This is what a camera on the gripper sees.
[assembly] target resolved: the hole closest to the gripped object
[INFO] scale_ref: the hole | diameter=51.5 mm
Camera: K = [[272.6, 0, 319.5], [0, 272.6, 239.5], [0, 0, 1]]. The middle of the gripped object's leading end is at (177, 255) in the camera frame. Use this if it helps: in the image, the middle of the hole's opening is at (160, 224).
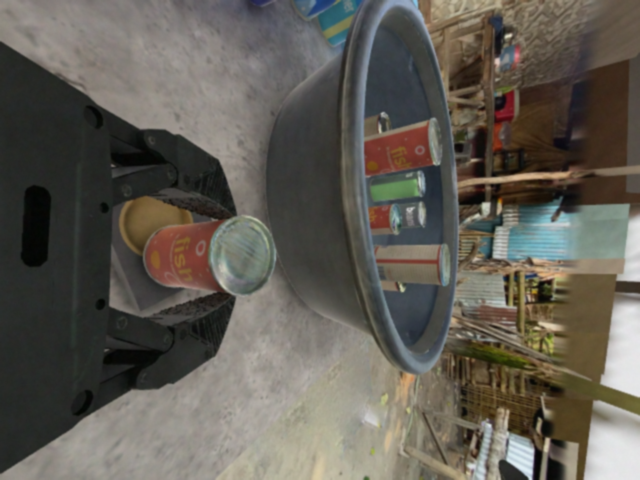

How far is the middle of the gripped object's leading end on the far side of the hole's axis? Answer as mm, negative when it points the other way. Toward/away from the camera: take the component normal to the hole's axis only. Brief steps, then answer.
Leading end at (177, 255), hole at (160, 224)
Gap along the axis ≈ 8.3 mm
Pushed straight in, it lands at (171, 255)
Its miss has a component of 9.4 px further from the camera
Scale that way ≈ 1.25 px/mm
Offset = 9.4 / 1.25 = 7.5 mm
=> 7.5

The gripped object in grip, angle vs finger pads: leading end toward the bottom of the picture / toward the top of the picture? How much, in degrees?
0 degrees

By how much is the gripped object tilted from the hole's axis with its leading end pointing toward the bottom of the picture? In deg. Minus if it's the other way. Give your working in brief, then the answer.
Leading end at (177, 255)
50 mm back along its center line: (212, 255)
If it were straight, that would be at (213, 256)
The difference has a component of 0.6 px toward the top of the picture
At about 1.39 px/mm, that's 0.6 / 1.39 = 0.4 mm
Its back end leans asin(0.4 / 50) = 0° that way
=> 0

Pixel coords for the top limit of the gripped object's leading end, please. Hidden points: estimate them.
(174, 224)

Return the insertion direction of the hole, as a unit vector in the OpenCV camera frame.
[-0.82, 0.03, 0.57]

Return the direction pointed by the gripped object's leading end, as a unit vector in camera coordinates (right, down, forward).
[-0.81, 0.04, 0.58]

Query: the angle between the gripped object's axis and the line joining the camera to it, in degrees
27 degrees

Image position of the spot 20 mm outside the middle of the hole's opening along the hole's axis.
(172, 223)

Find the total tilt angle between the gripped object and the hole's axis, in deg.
1 degree
